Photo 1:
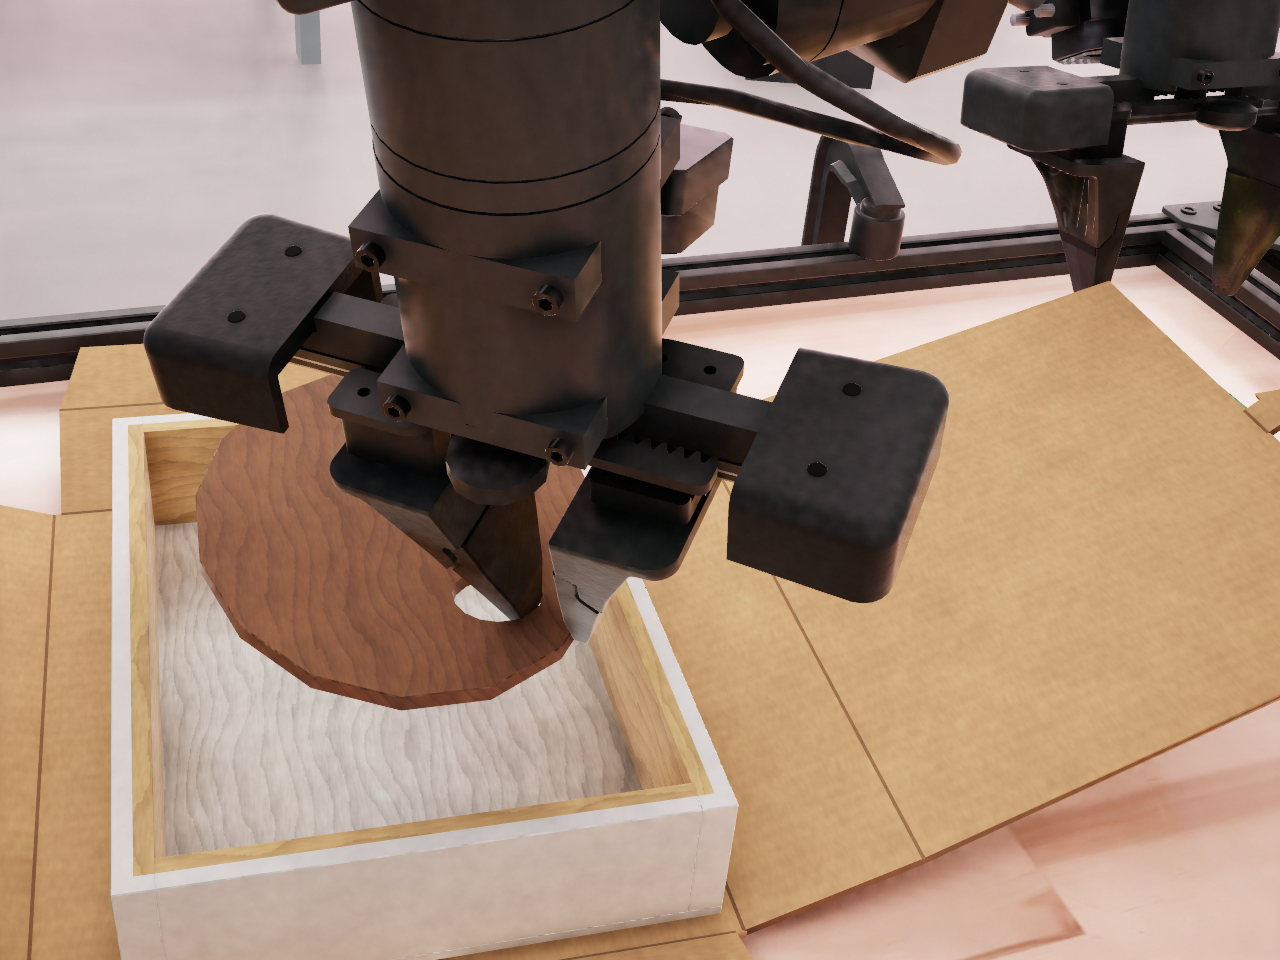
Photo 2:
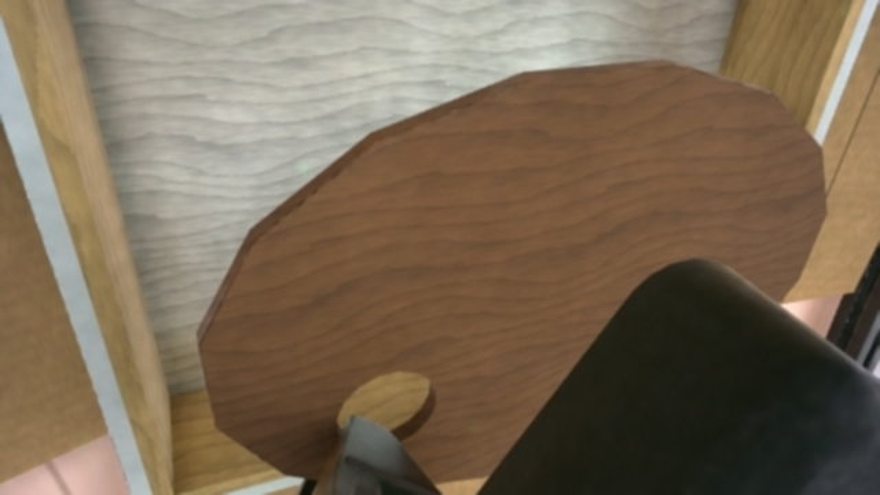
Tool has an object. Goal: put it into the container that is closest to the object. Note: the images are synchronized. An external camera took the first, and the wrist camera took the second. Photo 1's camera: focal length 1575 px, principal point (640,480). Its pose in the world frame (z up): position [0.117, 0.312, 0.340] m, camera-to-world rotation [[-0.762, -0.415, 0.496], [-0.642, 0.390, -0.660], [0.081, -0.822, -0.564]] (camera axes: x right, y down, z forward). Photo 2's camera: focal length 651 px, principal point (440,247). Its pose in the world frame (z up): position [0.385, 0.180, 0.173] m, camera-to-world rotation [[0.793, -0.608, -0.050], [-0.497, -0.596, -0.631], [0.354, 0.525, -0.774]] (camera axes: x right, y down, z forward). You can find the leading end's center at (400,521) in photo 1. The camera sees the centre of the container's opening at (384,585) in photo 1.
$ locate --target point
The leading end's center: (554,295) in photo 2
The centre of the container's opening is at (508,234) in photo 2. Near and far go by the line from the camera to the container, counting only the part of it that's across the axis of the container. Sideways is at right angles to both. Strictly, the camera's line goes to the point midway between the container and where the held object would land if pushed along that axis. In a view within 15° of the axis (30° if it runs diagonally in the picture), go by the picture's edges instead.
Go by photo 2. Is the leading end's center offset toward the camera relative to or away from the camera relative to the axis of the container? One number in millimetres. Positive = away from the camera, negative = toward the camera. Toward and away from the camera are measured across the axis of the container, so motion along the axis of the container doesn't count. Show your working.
Photo 2: leading end at (554,295), container at (508,234)
Photo 1: leading end at (400,521), container at (384,585)
Let g be the gap along the axis, d the offset away from photo 2's camera, and s the offset to the right in photo 2
s ≈ -1.1 mm
In photo 2 it looks 18.5 mm out along the axis: 0.67 g + 0.74 d = 18.5
In photo 1 it looks 5.0 mm across the axis (right is positive): 0.7 d - 0.71 s = 5.0
Solving: g = 21.0 mm, d = 6.0 mm
So: +6.0
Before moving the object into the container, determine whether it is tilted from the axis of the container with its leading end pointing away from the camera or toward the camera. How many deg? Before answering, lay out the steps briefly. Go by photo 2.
Leading end at (554,295)
10 mm back along its center line: (576,320)
If it were straight, that would be at (575,320)
The difference has a component of 0.4 px away from the camera
At about 2.75 px/mm, that's 0.4 / 2.75 = 0.1 mm
Its rear end leans asin(0.1 / 10) = 1° that way, so its leading end points toward the camera
So: toward, 1°
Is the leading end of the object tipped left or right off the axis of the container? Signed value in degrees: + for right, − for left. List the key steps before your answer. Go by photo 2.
Leading end at (554,295)
10 mm back along its center line: (576,320)
If it were straight, that would be at (575,320)
The difference has a component of 0.8 px right
At about 4.32 px/mm, that's 0.8 / 4.32 = 0.2 mm
Its rear end leans asin(0.2 / 10) = 1° that way, so its leading end points left
So: -1
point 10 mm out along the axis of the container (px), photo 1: (383,559)
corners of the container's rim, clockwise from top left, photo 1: (142,431), (539,402), (692,783), (153,859)
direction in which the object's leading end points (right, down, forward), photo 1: [-0.08, 0.83, 0.55]
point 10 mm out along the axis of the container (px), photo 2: (525,255)
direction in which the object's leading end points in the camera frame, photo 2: [-0.38, -0.52, 0.77]
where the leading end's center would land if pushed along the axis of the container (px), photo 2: (516,250)
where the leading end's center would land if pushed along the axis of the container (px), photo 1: (401,578)
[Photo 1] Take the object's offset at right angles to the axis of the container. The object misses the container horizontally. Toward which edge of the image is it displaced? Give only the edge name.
right
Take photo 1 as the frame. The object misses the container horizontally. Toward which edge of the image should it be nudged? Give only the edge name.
left
